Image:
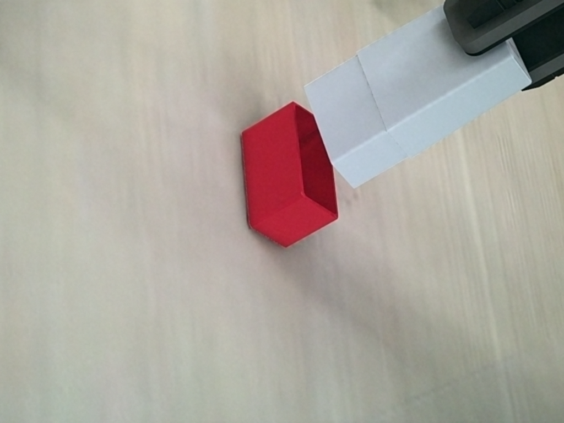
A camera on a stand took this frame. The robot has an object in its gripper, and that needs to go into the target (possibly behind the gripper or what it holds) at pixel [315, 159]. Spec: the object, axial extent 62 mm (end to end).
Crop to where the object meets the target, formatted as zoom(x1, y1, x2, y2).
zoom(210, 0, 510, 300)
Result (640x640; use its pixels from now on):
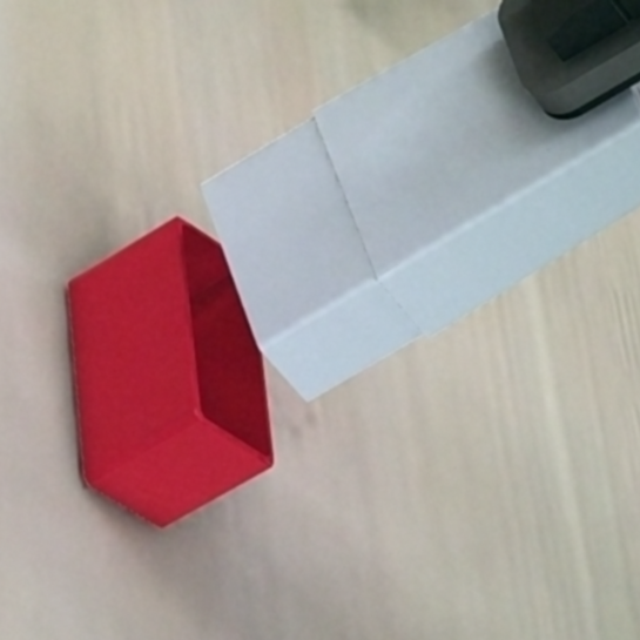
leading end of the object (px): [253, 292]
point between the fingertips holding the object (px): [602, 81]
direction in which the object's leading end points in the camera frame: [-0.84, 0.49, 0.23]
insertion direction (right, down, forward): [-0.75, 0.43, 0.50]
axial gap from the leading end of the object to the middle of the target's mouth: 9.6 mm
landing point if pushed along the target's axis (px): [201, 322]

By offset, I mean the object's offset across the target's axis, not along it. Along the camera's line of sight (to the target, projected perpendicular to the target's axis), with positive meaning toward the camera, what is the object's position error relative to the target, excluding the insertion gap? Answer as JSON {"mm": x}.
{"mm": 3.6}

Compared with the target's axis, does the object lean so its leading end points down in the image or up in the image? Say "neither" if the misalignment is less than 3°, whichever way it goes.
neither

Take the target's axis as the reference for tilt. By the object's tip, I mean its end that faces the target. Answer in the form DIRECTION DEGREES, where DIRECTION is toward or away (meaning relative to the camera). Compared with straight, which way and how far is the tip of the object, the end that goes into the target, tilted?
toward 16.7

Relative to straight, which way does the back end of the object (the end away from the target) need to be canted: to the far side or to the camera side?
Camera side

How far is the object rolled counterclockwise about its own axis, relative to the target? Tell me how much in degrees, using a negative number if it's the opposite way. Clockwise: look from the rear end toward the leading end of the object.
-1.1
